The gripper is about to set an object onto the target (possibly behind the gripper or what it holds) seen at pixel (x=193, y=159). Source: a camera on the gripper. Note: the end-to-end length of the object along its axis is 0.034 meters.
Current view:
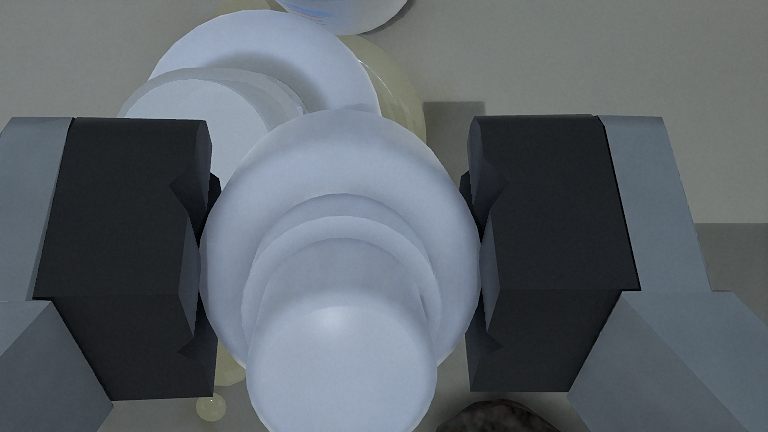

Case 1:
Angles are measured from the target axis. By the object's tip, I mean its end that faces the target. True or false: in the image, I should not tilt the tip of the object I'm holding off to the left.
True

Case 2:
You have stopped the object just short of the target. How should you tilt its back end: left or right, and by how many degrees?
Left, 2°

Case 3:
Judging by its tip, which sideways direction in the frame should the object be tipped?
Right

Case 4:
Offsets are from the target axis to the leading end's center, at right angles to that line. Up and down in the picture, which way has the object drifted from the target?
Down

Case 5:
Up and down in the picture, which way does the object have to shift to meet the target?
Up

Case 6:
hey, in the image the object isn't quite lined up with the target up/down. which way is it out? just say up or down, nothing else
down

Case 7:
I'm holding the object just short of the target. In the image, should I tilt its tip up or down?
Down

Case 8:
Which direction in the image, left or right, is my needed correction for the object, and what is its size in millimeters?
Left, 14.1 mm

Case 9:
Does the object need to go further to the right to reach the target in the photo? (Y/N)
N
